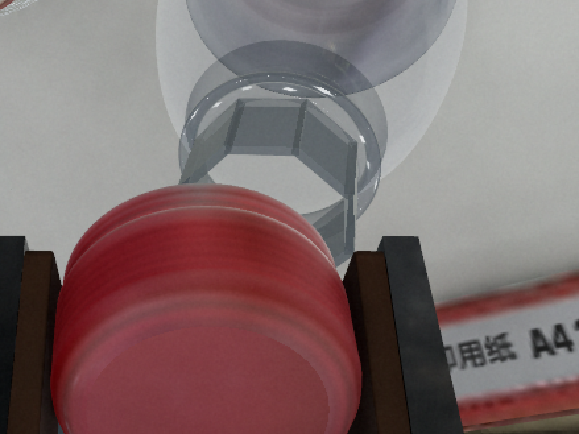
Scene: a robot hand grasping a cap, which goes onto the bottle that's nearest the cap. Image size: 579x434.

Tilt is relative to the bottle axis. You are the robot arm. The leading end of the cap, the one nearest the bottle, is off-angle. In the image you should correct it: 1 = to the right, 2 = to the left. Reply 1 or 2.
1
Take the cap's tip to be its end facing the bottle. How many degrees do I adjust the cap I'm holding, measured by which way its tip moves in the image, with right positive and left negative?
13°
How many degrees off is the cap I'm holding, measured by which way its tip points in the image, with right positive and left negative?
-13°
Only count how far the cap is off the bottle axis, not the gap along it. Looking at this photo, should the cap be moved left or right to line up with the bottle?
It should be moved right.
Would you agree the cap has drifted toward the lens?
Yes
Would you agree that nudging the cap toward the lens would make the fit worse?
Yes
